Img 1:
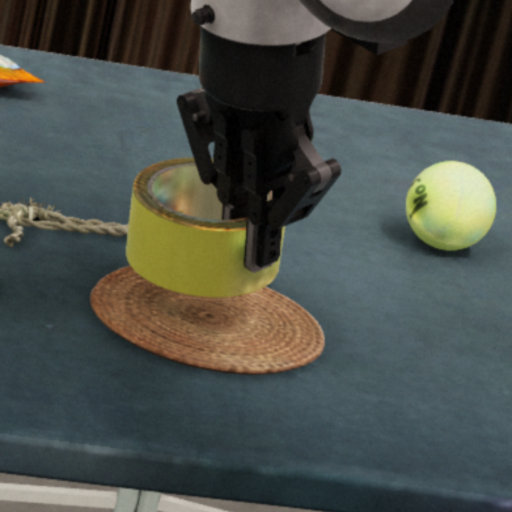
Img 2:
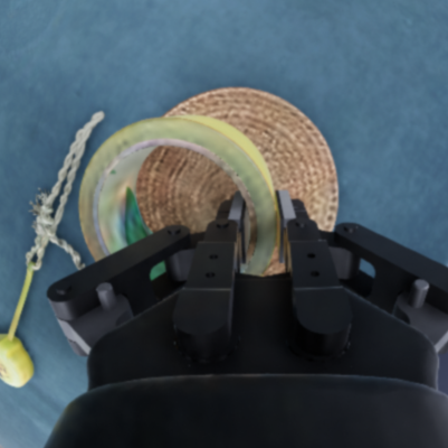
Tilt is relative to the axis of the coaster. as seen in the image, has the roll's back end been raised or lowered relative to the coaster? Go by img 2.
it's been lowered.
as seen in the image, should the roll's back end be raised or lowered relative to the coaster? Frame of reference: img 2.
it should be raised.
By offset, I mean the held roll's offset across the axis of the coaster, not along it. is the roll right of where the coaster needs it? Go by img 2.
no
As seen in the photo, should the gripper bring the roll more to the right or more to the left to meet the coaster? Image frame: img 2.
It should bring it more to the right.
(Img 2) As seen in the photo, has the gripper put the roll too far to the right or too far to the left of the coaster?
It has put it too far to the left.
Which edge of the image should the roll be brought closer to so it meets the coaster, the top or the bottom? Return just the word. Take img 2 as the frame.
bottom
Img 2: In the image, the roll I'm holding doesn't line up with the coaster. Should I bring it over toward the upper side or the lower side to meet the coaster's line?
lower
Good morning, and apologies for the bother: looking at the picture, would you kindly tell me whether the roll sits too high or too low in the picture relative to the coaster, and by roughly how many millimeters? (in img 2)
Too high, by 3.6 mm
